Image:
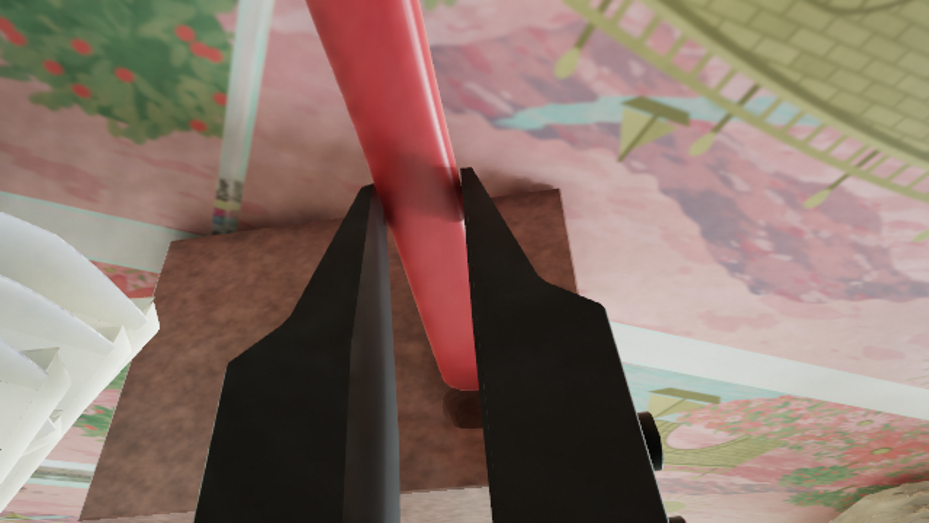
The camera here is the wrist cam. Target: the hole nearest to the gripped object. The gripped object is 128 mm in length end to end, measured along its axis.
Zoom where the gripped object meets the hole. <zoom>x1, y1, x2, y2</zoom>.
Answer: <zoom>360, 280, 600, 520</zoom>
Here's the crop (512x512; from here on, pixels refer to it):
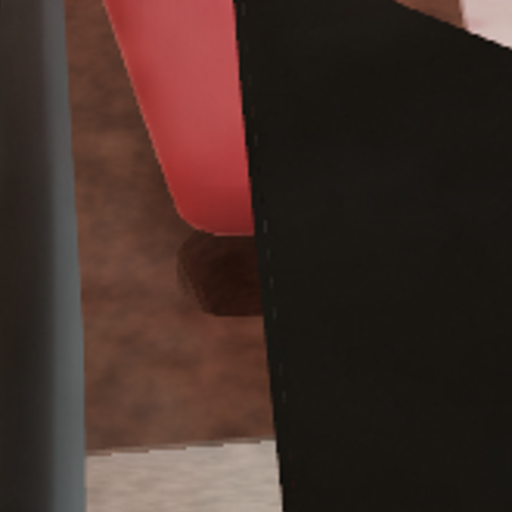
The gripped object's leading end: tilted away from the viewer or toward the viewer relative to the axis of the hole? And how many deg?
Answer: 0°
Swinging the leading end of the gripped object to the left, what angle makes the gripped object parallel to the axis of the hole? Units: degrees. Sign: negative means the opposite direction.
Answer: -1
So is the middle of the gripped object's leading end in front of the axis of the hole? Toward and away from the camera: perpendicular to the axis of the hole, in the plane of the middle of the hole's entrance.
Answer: no
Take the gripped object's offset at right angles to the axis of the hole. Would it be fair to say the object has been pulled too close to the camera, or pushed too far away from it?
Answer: pushed
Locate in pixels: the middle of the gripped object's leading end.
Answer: [254, 224]
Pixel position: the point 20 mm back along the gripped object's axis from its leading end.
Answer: [225, 130]
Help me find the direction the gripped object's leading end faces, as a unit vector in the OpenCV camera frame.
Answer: [0.15, 0.60, 0.79]
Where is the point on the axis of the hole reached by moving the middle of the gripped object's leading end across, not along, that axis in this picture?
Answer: [268, 256]
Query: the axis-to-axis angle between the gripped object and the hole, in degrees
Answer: 1
